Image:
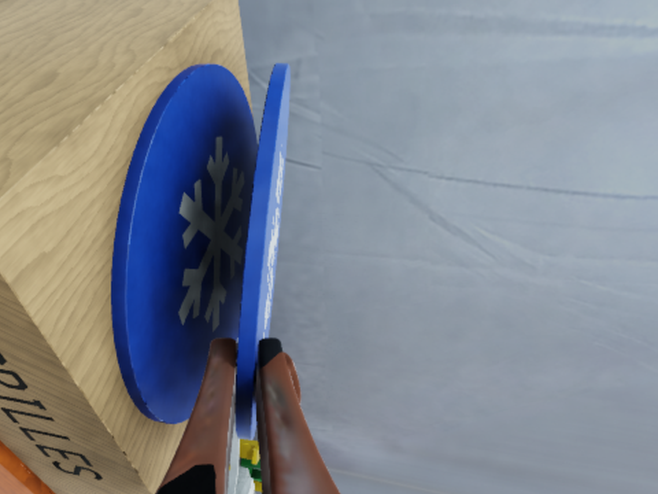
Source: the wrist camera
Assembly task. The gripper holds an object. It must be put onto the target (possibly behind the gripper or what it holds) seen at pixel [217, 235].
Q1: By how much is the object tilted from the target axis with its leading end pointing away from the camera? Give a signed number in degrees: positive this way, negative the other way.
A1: -10
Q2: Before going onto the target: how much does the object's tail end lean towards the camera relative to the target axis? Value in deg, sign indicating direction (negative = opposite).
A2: -10
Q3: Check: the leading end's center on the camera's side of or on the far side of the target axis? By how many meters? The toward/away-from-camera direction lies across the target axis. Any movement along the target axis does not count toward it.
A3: 0.0019 m to the camera's side
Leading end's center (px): (263, 239)
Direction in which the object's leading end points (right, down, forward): [-1.00, -0.09, 0.04]
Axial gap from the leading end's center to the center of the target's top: 0.0214 m
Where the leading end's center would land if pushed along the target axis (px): (216, 234)
